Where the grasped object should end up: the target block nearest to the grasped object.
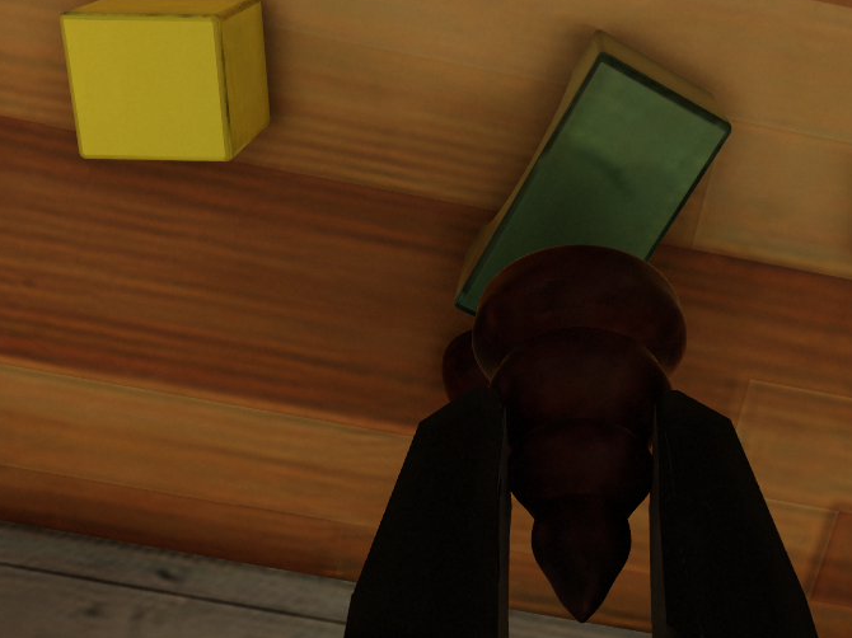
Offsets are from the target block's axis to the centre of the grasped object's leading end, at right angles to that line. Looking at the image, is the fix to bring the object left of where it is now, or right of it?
The fix is to bring it right.
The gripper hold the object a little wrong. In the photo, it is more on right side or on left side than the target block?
Left side
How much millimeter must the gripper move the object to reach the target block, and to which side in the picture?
2.2 mm to the right
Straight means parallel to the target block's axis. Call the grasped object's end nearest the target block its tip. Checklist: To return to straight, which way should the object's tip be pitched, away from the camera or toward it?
The tip should be pitched 23.9° away from the camera.
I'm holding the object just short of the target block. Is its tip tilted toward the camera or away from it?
Toward the camera.
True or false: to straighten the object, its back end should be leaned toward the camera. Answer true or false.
true
